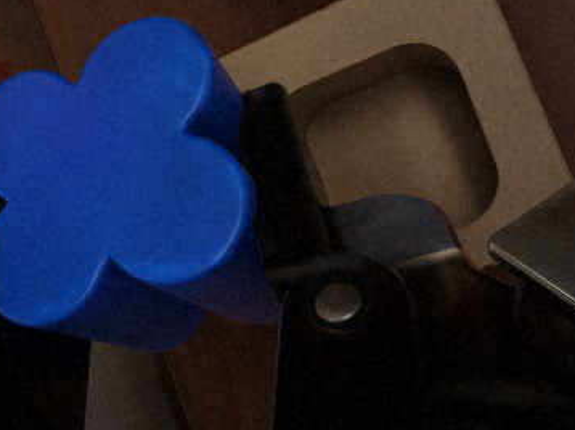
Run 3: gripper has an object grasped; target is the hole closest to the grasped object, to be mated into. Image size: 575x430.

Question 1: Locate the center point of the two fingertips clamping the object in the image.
x=156, y=179

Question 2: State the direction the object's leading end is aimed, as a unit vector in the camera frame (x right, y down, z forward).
[0.43, 0.28, 0.86]

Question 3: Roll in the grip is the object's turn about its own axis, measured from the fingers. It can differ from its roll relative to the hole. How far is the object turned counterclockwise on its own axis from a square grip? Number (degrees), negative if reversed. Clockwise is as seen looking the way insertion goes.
0

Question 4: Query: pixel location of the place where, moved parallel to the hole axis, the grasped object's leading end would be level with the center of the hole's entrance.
x=268, y=234

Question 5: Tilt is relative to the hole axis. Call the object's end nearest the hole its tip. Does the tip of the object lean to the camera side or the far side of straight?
It leans to the far side, by 5°.

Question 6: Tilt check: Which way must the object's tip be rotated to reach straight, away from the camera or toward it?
The tip must be rotated 5° toward the camera.

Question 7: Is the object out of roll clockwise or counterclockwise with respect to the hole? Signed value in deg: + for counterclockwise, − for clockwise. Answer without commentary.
1

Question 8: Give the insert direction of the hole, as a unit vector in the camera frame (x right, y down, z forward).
[0.54, 0.04, 0.84]

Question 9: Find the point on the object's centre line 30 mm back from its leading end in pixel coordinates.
x=123, y=189

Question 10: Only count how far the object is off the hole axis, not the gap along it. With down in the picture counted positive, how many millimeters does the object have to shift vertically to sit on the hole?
-19.0 mm

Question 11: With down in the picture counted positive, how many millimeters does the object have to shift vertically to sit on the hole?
-19.0 mm

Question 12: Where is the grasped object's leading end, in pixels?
x=194, y=236

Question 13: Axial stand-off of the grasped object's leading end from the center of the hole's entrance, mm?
Hard to tell from nearly end-on: roughly 26 to 42 mm. A look from the side would help.

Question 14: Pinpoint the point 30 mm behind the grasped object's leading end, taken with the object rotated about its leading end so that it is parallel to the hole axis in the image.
x=97, y=240

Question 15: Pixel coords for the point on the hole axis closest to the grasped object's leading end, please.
x=323, y=134

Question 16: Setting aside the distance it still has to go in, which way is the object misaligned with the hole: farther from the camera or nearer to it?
Farther

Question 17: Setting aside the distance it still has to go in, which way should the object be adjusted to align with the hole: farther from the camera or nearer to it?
Nearer

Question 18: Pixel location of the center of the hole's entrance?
x=375, y=153

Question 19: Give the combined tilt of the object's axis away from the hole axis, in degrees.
15°
